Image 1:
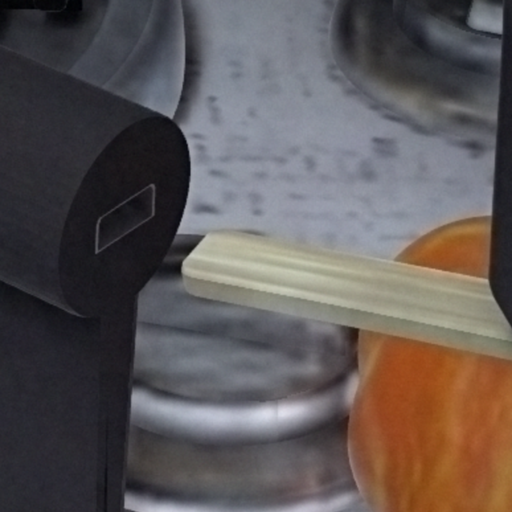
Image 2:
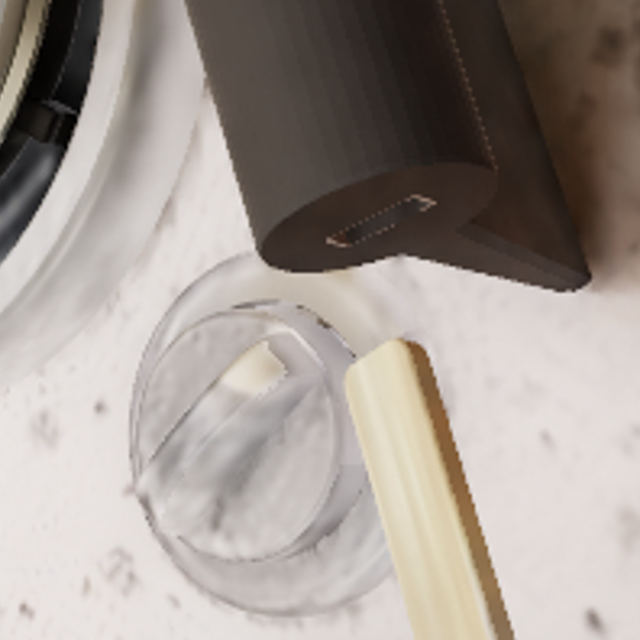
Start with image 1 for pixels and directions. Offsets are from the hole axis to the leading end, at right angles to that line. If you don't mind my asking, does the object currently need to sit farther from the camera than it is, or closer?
farther
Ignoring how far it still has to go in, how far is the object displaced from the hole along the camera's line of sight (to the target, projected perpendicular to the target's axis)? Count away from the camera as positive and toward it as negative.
-3.5 mm
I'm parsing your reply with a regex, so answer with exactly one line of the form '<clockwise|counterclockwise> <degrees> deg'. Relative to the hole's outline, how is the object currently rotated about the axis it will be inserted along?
counterclockwise 10 deg
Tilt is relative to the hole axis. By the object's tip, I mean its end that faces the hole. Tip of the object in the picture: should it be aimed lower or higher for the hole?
higher
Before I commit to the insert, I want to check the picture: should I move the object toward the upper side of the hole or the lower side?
Move it toward the upper side in the picture.
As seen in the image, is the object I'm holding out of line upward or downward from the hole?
downward
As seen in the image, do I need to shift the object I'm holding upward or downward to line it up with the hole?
upward
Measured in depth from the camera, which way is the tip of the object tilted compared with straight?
Away from the camera
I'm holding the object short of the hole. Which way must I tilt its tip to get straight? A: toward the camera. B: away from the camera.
A
